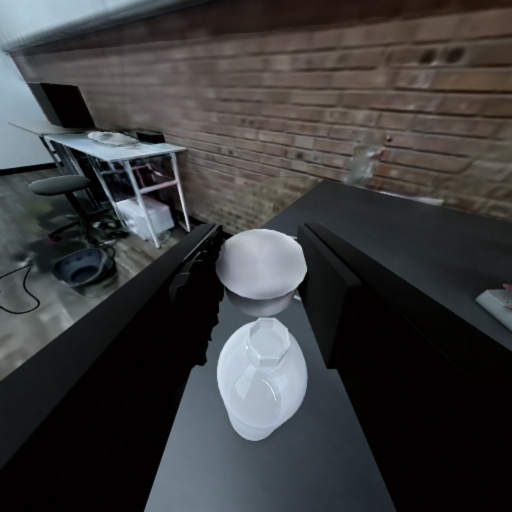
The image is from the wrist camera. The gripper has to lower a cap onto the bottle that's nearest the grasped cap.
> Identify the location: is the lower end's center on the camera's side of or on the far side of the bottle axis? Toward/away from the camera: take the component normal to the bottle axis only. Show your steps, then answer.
Lower end at (260, 282), bottle at (268, 336)
Gap along the axis ≈ 44.5 mm
Pushed straight on, it lands at (255, 330)
Its miss has a component of 3.7 px away from the camera
Scale that way ≈ 1.62 px/mm
Offset = 3.7 / 1.62 = 2.3 mm
Answer: Far side
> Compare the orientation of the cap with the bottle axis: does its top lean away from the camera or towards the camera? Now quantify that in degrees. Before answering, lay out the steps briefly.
Lower end at (260, 282)
10 mm back along its center line: (260, 268)
If it were straight, that would be at (262, 266)
The difference has a component of 2.2 px towards the camera
At about 1.73 px/mm, that's 2.2 / 1.73 = 1.3 mm
Its top leans asin(1.3 / 10) = 7° that way, so its lower end points away from the camera
Answer: 7° towards
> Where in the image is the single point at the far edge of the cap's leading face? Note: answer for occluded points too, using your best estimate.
(265, 256)
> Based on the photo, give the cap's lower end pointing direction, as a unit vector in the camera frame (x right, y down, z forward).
[0.01, 0.67, 0.74]
